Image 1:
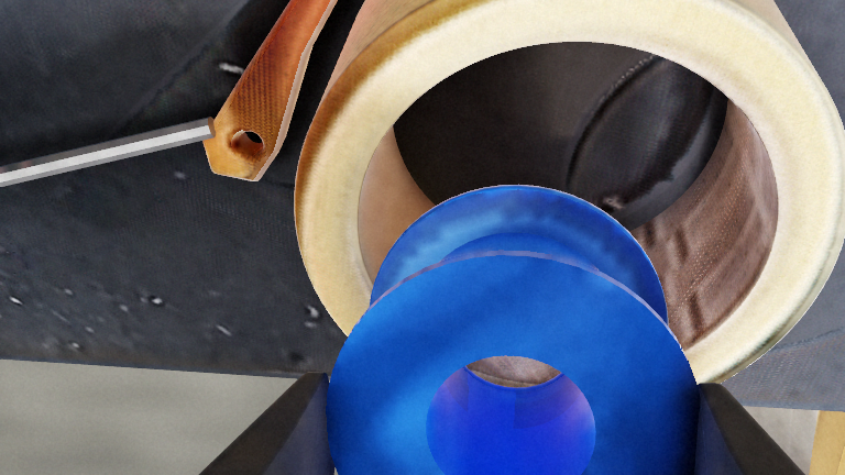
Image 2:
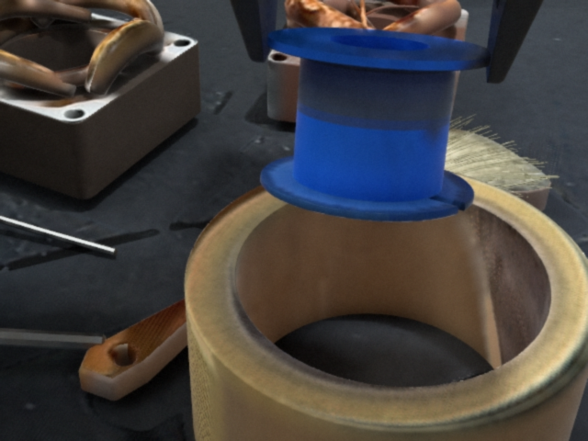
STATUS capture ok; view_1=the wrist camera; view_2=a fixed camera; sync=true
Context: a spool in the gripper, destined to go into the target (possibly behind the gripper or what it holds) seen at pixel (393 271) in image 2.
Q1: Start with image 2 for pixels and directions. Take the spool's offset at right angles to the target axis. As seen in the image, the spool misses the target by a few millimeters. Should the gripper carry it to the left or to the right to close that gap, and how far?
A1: To the right, 8.5 mm
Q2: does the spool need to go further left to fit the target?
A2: no
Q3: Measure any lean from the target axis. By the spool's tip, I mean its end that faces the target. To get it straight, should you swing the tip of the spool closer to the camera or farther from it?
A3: farther
